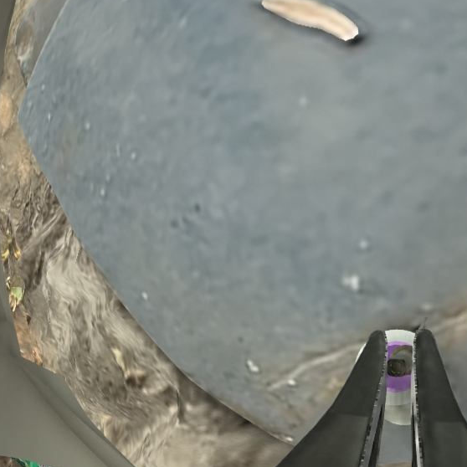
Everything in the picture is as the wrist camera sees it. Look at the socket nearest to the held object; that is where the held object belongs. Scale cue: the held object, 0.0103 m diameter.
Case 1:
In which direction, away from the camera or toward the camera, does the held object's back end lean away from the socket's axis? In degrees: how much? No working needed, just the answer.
toward, 25 degrees
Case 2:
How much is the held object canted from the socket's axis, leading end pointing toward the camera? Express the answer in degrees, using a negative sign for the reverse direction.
-25
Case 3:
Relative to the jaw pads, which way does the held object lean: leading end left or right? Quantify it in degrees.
right, 6 degrees
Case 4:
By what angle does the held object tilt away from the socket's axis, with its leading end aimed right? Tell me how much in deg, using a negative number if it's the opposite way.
9
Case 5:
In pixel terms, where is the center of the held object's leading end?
[406, 359]
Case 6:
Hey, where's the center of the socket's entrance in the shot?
[395, 366]
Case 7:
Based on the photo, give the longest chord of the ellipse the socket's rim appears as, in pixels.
47 px
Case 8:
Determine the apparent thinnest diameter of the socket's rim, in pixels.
43 px
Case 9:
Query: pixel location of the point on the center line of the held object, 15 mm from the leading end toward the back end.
[399, 365]
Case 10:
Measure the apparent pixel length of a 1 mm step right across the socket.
3.0
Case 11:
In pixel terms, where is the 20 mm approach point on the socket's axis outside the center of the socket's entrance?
[388, 344]
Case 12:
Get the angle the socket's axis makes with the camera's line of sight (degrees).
20 degrees
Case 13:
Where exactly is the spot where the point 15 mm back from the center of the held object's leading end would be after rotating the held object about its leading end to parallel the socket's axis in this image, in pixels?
[401, 342]
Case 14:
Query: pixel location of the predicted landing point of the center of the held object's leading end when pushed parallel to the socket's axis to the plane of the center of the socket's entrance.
[406, 361]
